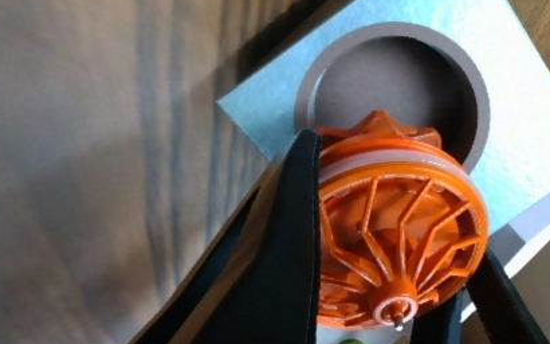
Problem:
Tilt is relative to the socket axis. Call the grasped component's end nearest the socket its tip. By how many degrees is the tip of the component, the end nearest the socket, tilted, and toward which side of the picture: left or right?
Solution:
5° to the left
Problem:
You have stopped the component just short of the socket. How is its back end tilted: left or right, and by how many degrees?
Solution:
Right, 5°
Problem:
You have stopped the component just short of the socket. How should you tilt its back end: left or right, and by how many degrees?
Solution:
Left, 5°
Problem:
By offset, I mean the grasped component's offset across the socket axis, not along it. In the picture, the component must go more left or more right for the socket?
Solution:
More right
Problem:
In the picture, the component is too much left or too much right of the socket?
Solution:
Too much left
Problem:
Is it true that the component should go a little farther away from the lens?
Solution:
No
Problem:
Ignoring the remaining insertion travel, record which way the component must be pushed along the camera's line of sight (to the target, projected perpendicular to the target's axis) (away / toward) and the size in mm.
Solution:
Toward, 14.1 mm
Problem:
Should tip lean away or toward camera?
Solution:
away
